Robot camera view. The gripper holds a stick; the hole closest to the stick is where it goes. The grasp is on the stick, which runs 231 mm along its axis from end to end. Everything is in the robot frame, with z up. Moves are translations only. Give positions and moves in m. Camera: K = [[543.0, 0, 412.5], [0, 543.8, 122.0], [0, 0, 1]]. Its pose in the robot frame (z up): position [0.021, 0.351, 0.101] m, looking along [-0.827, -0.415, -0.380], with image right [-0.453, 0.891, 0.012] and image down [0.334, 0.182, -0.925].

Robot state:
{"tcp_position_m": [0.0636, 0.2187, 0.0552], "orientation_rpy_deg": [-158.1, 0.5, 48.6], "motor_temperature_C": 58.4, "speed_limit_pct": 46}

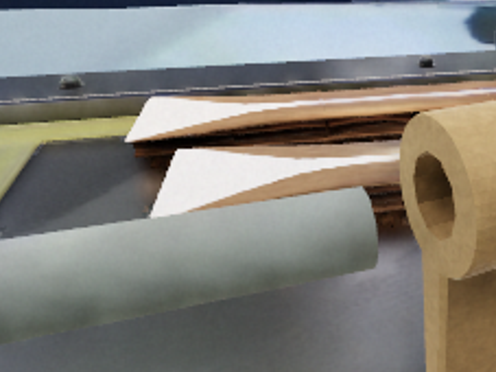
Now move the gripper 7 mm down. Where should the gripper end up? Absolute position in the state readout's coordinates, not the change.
[0.0636, 0.2187, 0.0482]
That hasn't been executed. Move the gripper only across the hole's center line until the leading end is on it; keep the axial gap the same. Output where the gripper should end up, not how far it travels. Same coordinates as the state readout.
[0.0665, 0.2225, 0.0613]
